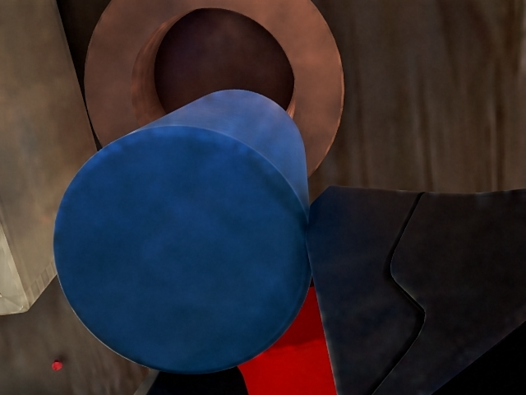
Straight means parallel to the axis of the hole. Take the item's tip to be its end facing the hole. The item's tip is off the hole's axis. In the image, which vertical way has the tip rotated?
Down
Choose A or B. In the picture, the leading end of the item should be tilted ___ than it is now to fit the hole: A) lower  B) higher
B
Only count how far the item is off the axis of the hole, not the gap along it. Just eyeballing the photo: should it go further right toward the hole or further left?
It should go further left.
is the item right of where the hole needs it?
yes
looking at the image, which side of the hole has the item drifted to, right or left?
right
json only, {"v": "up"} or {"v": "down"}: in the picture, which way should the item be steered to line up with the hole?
{"v": "up"}
